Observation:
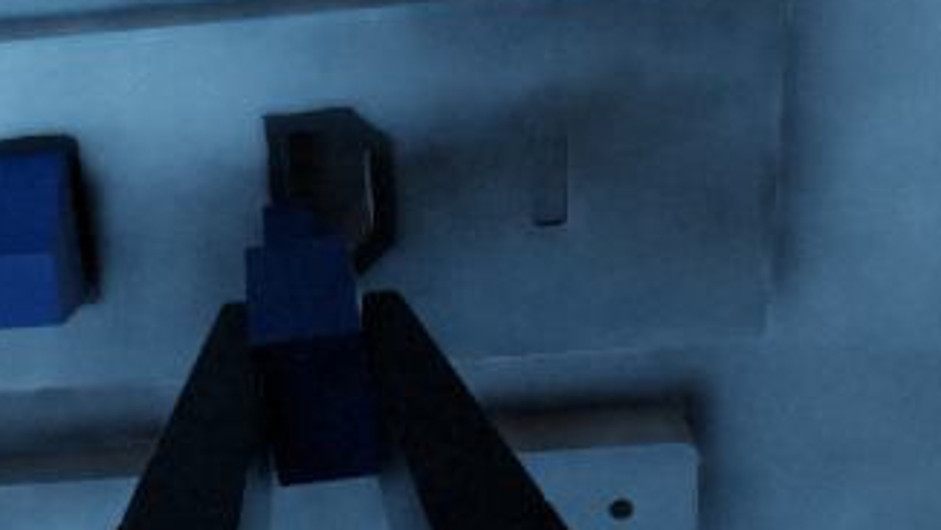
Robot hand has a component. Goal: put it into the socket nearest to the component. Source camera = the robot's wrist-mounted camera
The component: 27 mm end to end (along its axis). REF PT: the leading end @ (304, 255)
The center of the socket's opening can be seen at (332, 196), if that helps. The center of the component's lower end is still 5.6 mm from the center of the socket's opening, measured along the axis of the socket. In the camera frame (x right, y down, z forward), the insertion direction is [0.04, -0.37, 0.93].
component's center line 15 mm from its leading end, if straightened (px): (311, 319)
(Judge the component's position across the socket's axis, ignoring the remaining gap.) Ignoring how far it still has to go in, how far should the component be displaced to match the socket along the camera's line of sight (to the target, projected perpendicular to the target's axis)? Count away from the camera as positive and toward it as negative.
-5 mm
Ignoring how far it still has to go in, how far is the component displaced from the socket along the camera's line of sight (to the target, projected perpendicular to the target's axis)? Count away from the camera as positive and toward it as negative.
+5 mm
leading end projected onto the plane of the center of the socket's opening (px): (302, 234)
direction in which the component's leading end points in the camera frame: [0.03, -0.52, 0.85]
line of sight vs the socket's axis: 26°
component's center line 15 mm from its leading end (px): (311, 337)
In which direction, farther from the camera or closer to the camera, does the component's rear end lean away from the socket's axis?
farther
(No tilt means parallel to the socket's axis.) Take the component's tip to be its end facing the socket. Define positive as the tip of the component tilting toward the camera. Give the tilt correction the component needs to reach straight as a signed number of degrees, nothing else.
-10
